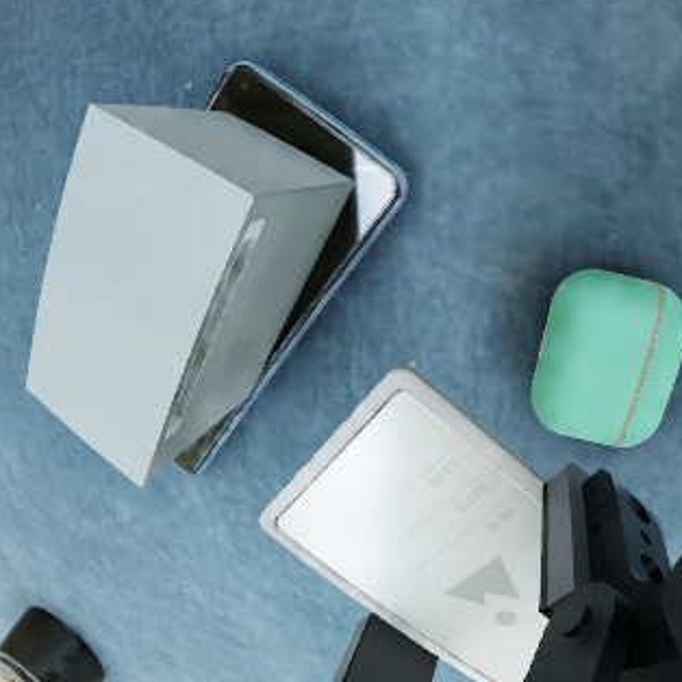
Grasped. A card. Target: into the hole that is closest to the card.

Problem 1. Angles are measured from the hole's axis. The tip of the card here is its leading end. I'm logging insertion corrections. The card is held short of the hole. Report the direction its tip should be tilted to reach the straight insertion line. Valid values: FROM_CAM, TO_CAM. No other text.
FROM_CAM

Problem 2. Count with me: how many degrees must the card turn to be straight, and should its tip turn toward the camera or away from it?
5.9 degrees, away from the camera.

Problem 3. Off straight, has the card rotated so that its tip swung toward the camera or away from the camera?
Toward the camera

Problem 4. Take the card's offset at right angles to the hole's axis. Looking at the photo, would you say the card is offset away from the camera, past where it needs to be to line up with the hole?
No

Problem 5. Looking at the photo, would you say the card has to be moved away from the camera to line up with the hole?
Yes

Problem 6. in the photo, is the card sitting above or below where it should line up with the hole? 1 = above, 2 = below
2

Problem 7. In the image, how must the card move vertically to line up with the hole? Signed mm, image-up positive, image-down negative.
+5.8 mm

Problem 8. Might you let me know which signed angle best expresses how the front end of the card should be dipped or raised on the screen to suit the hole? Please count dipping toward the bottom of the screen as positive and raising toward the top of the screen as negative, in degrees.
+5.3°
